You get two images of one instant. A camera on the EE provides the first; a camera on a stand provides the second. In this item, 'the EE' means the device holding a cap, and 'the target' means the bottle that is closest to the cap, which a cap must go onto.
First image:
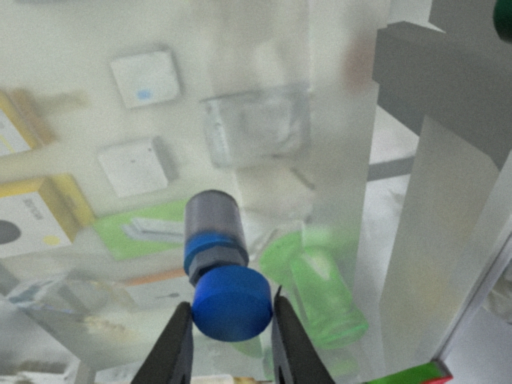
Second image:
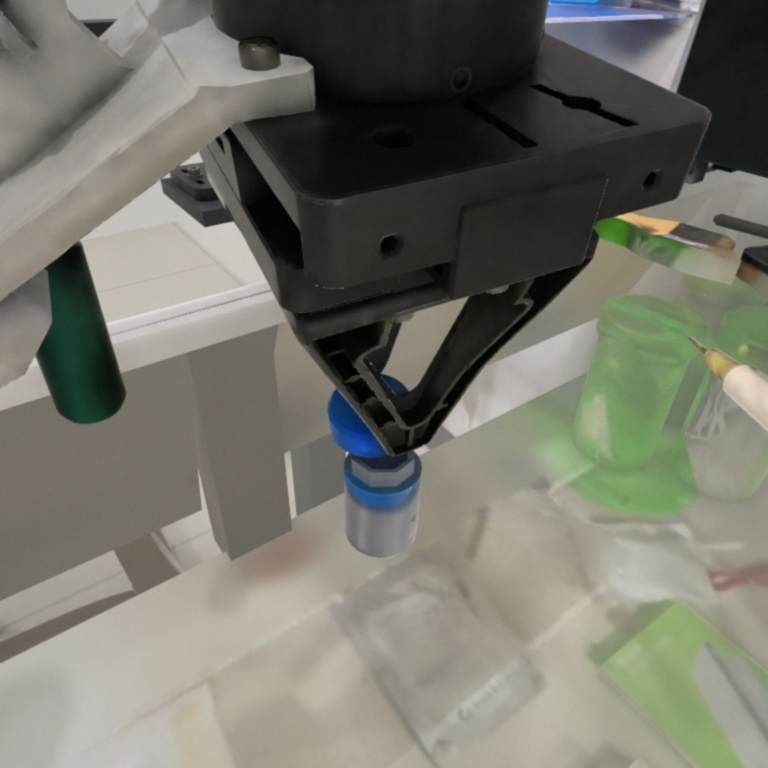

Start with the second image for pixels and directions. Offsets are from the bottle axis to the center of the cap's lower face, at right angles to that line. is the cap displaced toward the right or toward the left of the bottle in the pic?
toward the left
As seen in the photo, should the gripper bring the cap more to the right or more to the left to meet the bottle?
It should bring it more to the right.
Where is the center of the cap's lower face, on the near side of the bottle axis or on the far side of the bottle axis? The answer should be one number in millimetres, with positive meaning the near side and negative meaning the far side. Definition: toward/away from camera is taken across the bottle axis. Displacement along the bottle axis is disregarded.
-3.2
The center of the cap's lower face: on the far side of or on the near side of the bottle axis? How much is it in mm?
Far side, 3.2 mm
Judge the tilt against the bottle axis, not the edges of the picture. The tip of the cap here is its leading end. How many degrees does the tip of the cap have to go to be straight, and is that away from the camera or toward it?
11°, toward the camera
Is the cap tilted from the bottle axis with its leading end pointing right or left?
Right
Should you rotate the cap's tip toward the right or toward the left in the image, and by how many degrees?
Toward the left, 3°
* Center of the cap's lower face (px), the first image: (233, 293)
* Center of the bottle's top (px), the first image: (218, 278)
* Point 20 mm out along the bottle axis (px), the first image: (223, 331)
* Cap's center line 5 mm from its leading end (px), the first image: (232, 305)
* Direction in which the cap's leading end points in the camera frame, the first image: [-0.04, -0.50, 0.87]
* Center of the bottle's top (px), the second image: (382, 449)
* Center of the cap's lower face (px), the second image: (372, 423)
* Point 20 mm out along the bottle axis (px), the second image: (384, 399)
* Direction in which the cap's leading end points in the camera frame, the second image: [0.03, 0.67, 0.74]
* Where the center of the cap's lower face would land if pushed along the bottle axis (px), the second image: (371, 442)
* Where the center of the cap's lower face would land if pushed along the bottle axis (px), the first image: (230, 274)
